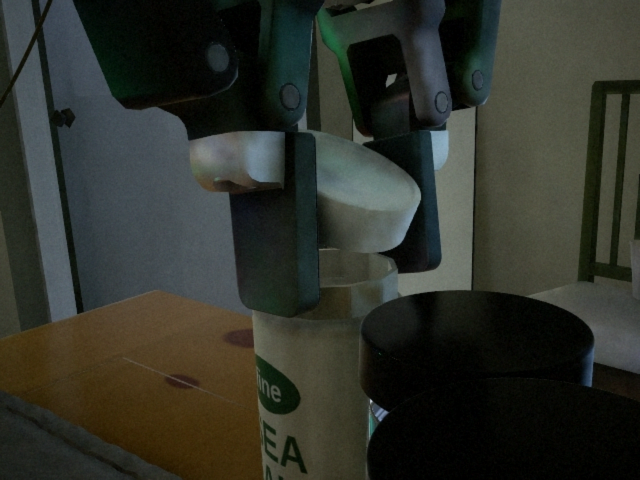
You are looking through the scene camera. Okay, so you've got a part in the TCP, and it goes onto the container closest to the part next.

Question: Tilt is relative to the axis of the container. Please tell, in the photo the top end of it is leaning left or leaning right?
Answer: right

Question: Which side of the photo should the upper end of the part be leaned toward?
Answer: The left.

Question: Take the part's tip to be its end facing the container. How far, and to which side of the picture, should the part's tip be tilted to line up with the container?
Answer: 20.1° to the right

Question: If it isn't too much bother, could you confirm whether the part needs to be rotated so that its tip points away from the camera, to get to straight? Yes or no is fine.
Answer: No

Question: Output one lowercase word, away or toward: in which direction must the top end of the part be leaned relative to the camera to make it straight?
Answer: away
